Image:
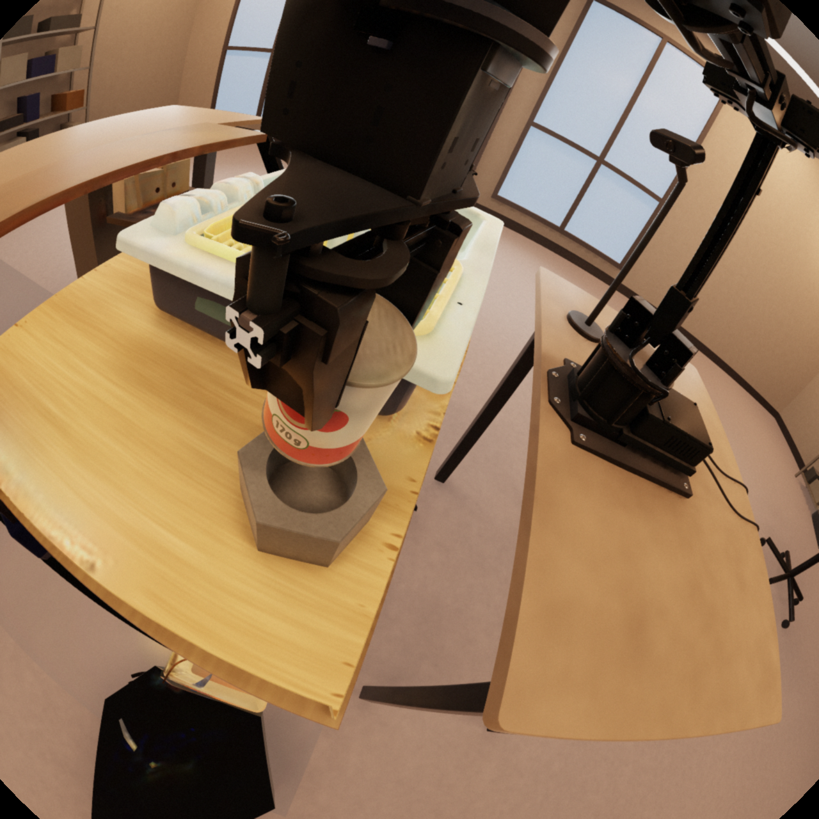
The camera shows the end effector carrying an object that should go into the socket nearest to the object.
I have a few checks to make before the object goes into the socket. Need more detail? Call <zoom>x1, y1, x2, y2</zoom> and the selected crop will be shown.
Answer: <zoom>170, 380, 410, 620</zoom>
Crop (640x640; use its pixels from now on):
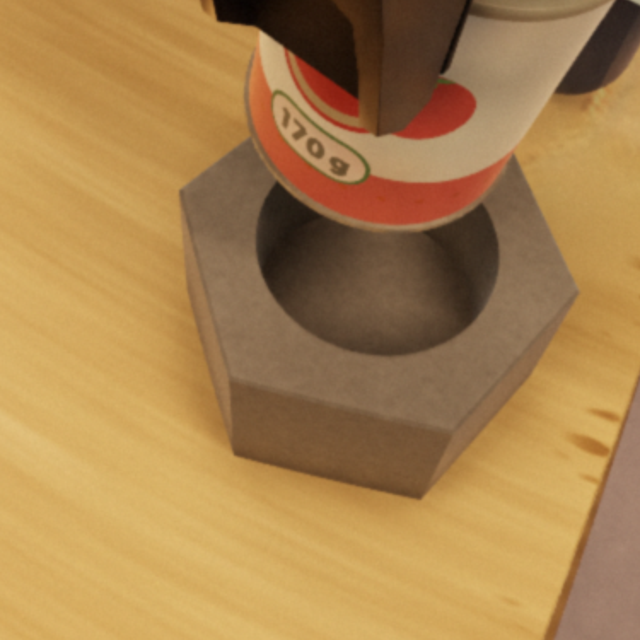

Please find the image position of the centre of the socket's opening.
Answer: (378, 242)

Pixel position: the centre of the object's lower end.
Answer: (381, 106)

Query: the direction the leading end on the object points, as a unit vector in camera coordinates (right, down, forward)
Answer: [-0.41, 0.53, 0.74]

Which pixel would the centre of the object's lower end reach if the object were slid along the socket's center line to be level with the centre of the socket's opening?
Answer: (357, 224)

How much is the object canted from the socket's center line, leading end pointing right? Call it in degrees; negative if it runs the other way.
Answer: -6

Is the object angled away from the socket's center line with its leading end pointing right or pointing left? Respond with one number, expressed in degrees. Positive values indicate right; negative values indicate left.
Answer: -6

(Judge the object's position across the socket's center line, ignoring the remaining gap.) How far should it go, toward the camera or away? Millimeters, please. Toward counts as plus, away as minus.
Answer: +3.0 mm

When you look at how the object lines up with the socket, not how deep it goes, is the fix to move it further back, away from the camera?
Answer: No

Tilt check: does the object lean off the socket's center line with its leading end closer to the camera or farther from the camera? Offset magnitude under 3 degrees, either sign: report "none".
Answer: farther

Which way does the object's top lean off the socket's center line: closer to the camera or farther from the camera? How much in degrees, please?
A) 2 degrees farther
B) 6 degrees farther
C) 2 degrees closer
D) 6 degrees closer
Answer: D

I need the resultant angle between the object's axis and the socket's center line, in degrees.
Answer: 8
